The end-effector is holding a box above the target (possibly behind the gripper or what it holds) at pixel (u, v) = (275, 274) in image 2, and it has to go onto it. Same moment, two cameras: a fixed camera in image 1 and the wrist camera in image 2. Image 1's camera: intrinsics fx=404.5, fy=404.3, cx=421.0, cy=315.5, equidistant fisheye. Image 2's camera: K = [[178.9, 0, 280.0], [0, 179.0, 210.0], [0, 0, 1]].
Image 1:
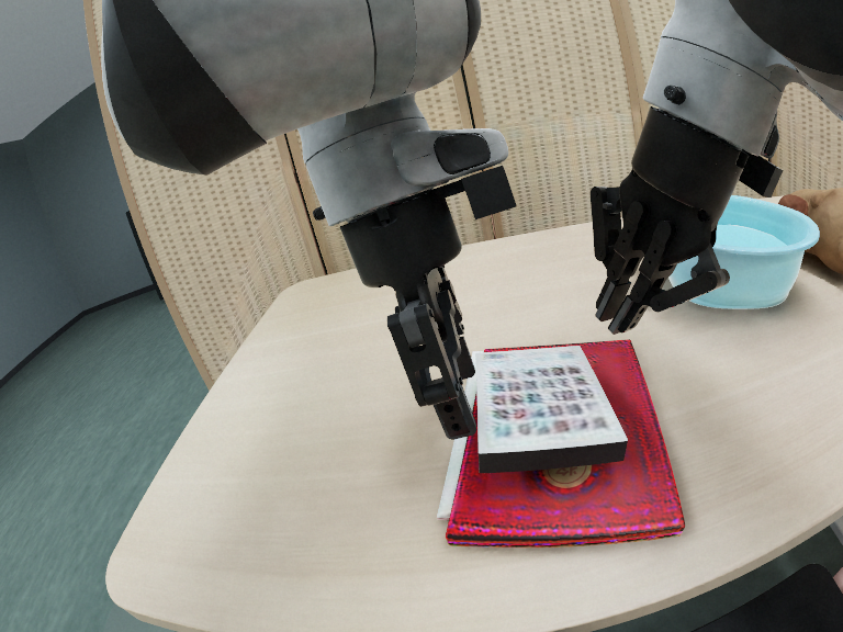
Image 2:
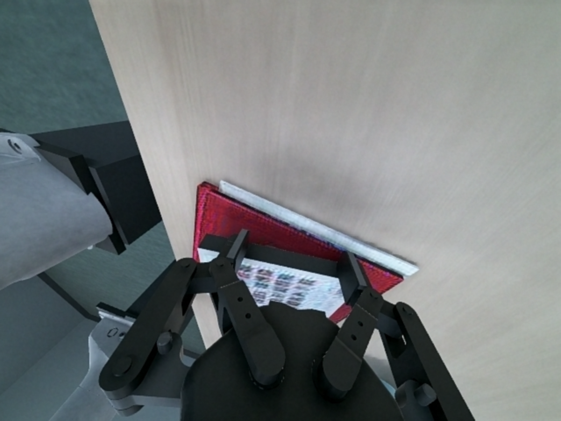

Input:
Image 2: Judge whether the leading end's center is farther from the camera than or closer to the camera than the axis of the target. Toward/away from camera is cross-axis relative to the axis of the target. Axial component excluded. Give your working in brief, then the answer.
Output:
Image 2: leading end at (275,275), target at (275,274)
Image 1: leading end at (540,407), target at (563,417)
Let g be the gap along the axis, d the offset away from image 2's camera, and s the offset to the right in image 2
s ≈ 0.1 mm
In image 2 it looks 1.9 mm out along the axis: 0.82 g + 0.57 d = 1.9
In image 1 it looks -18.0 mm across the axis (right is positive): 0.98 d - 0.17 s = -18.0
Solving: g = 15.1 mm, d = -18.4 mm
Final answer: closer
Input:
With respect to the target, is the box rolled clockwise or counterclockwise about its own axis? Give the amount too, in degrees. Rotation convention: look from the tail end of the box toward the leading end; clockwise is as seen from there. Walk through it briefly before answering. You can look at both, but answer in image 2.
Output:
Across its leading end, its midline runs from (210,261) to (339,289)
Matched to the target, that would run from (209,256) to (335,293)
So it's rolled about 9° counterclockwise
Final answer: counterclockwise, 9 degrees
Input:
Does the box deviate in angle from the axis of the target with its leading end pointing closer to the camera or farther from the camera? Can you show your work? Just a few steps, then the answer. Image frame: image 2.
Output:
If it were straight, the box would be seen about 56° from end-on
It's seen about 62° from end-on
Its tail end leans 62 - 56 = 6° farther from the camera, so its leading end points closer to the camera
Final answer: closer
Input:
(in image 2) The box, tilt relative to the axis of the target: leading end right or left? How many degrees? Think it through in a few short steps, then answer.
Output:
Leading end at (275,275)
10 mm back along its center line: (273,284)
If it were straight, that would be at (272,283)
The difference has a component of 1.3 px right
At about 0.94 px/mm, that's 1.3 / 0.94 = 1.4 mm
Its tail end leans asin(1.4 / 10) = 8° that way, so its leading end points left
Final answer: left, 8 degrees
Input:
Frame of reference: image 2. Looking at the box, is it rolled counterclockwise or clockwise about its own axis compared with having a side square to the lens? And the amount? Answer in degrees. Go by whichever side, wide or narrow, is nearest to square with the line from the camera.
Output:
clockwise, 4 degrees
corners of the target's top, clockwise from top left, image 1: (483,348), (630,336), (687,528), (443,537)
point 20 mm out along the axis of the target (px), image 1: (563,399)
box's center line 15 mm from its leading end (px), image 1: (541,391)
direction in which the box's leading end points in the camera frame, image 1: [0.11, 0.94, 0.33]
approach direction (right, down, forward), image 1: [0.22, 0.87, 0.44]
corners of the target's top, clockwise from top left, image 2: (196,184), (405,280), (327,332), (190,270)
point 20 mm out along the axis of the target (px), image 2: (270,288)
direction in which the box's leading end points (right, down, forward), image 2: [0.13, -0.65, 0.75]
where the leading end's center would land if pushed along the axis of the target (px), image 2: (278,265)
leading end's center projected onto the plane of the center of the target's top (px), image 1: (541,421)
